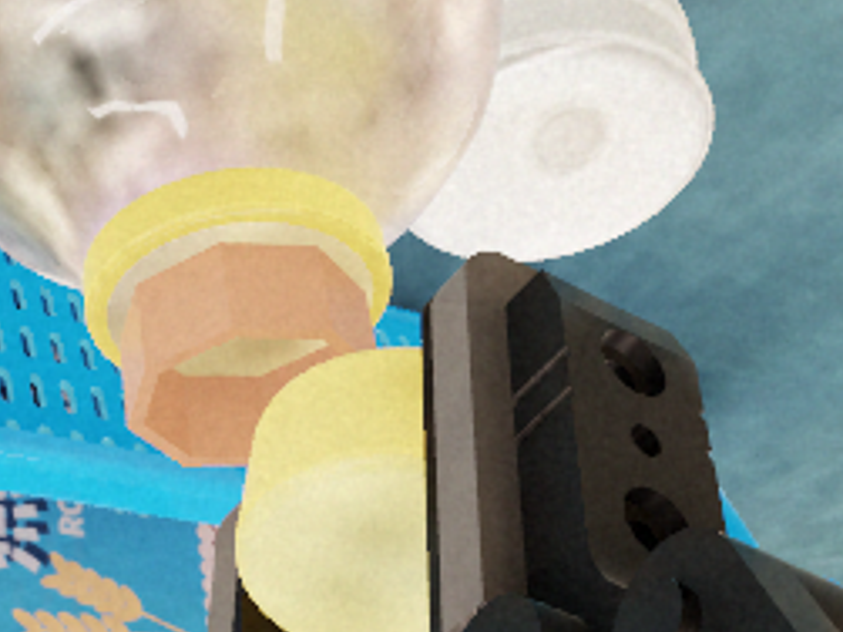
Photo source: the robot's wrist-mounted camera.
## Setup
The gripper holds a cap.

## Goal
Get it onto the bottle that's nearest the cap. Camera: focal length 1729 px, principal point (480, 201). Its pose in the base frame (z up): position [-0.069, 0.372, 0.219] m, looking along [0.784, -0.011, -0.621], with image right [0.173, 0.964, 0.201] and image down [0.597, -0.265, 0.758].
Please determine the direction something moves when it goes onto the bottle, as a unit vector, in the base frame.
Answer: [0.00, 0.00, -1.00]
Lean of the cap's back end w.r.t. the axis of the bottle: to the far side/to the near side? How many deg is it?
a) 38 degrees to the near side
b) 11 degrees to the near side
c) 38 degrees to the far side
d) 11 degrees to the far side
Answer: b
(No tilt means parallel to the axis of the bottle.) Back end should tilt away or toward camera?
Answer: away
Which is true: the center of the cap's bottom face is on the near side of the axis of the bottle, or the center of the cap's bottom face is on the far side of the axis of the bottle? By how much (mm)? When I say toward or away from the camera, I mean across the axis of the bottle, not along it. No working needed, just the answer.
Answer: 0.3 mm to the near side
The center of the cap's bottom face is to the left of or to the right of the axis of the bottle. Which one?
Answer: right
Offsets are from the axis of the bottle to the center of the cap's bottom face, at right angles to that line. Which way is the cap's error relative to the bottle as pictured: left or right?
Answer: Right
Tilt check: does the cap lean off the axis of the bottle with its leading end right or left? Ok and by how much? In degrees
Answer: 13 degrees right
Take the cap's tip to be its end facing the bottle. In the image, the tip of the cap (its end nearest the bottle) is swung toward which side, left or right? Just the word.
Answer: right
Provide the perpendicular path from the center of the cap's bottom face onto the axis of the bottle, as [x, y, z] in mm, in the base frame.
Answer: [-1.8, -13.5, 0.0]
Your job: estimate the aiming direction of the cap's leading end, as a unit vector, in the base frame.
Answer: [0.22, 0.20, -0.95]
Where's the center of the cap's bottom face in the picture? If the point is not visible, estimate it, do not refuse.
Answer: (415, 453)
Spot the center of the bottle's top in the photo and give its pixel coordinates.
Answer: (255, 400)
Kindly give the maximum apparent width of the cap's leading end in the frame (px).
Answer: 321
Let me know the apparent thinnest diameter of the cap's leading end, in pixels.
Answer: 214
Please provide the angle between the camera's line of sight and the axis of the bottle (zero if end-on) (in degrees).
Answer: 57
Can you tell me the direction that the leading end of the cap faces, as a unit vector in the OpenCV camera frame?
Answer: [0.04, -0.65, 0.76]
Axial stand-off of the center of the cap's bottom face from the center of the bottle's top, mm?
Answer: 9.1 mm
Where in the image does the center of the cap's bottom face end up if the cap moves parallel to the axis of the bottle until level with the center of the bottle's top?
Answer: (398, 372)
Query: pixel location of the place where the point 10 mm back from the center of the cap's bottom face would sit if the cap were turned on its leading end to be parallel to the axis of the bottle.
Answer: (435, 550)
